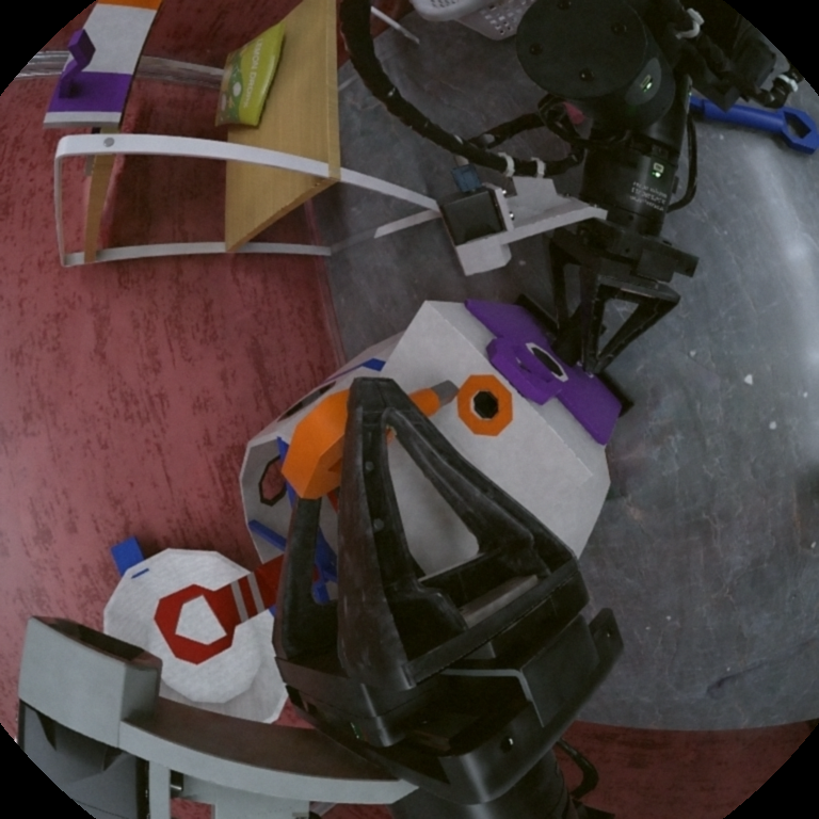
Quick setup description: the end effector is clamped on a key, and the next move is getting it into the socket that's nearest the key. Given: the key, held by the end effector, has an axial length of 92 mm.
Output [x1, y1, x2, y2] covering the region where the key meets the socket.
[390, 340, 510, 460]
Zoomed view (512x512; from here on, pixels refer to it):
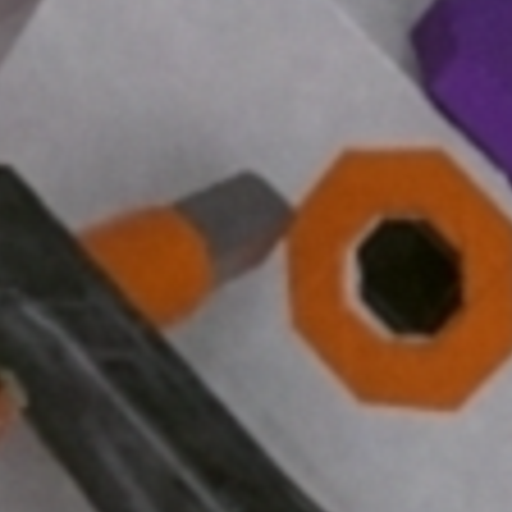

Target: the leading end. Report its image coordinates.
(268,210)

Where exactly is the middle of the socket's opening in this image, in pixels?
(400,280)

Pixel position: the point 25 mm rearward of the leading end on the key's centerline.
(144,271)

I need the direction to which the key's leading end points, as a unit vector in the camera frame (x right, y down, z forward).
[0.60, -0.29, 0.75]

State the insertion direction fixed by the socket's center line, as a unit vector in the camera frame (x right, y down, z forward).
[0.62, -0.21, 0.76]

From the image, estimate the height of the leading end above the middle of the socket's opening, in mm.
16 mm

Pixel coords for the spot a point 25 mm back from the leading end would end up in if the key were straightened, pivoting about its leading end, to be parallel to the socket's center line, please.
(139,251)

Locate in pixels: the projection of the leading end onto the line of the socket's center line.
(339,308)

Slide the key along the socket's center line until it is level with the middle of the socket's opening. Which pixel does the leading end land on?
(334,189)

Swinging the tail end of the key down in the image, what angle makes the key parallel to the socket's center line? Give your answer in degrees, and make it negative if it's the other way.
-5

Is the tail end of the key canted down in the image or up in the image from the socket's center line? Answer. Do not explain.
down

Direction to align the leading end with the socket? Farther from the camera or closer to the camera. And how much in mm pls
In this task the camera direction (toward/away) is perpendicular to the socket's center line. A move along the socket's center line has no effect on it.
closer, 4 mm

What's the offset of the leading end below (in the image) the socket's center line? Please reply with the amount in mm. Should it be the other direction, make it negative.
-13

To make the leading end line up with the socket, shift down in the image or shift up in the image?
down
